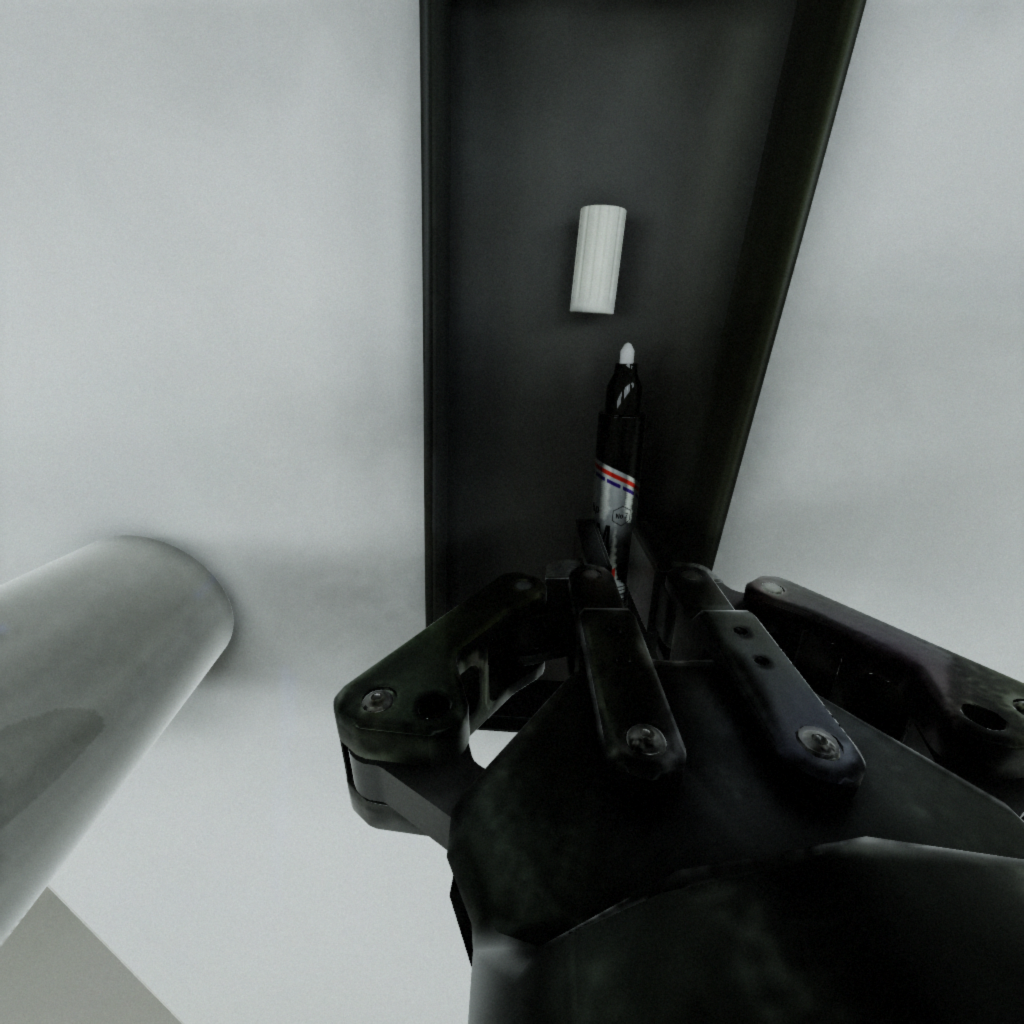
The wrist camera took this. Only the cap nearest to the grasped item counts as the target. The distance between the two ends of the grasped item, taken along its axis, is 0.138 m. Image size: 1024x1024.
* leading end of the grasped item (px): (628, 342)
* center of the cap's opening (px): (591, 312)
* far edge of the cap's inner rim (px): (592, 312)
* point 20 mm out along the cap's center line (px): (583, 378)
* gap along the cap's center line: 0.0074 m
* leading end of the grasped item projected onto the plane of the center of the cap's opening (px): (632, 315)
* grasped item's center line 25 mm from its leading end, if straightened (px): (616, 424)
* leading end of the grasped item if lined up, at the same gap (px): (588, 338)
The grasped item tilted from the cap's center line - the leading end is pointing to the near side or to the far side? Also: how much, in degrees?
2° to the far side
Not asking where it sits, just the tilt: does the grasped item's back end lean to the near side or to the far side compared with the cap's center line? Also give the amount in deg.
2° to the near side
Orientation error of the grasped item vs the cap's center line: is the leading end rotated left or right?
left
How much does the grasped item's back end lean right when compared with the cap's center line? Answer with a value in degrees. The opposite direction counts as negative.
4
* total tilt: 4°
